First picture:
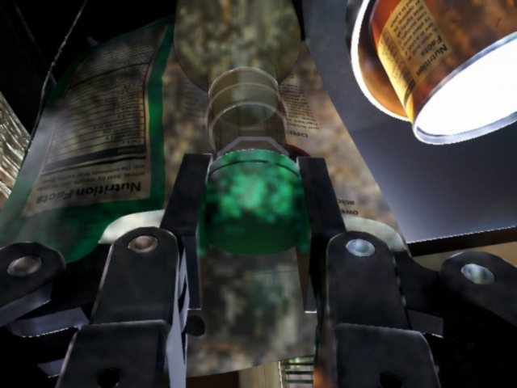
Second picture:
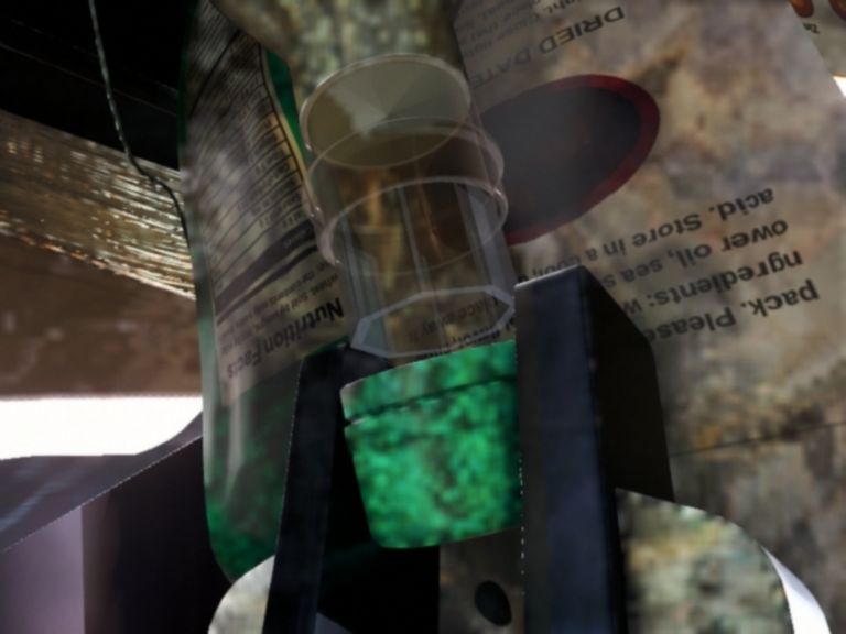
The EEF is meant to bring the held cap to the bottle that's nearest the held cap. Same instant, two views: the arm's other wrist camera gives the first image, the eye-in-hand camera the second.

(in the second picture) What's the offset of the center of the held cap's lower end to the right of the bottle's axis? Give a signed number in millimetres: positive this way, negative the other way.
0.1
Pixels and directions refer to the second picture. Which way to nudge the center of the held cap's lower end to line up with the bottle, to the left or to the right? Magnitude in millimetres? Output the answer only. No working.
Left, 0.1 mm
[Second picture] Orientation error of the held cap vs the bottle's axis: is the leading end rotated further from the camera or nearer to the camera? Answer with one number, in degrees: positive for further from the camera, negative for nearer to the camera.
-12
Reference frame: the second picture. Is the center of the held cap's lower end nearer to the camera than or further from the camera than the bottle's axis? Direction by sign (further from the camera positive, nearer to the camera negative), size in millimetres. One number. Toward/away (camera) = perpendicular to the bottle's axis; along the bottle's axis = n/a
-0.1
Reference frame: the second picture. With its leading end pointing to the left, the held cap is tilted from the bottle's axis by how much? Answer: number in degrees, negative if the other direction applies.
1
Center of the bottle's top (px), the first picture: (252, 164)
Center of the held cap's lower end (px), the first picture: (254, 177)
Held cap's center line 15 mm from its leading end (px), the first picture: (253, 228)
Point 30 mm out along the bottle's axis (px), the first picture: (263, 255)
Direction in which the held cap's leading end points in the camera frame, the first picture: [0.01, -0.85, 0.52]
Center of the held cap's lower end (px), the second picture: (446, 364)
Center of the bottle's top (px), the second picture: (436, 325)
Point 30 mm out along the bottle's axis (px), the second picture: (499, 593)
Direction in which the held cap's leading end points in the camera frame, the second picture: [-0.24, -0.96, 0.15]
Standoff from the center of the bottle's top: 5.1 mm
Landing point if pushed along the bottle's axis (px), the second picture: (437, 324)
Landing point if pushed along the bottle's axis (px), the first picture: (252, 164)
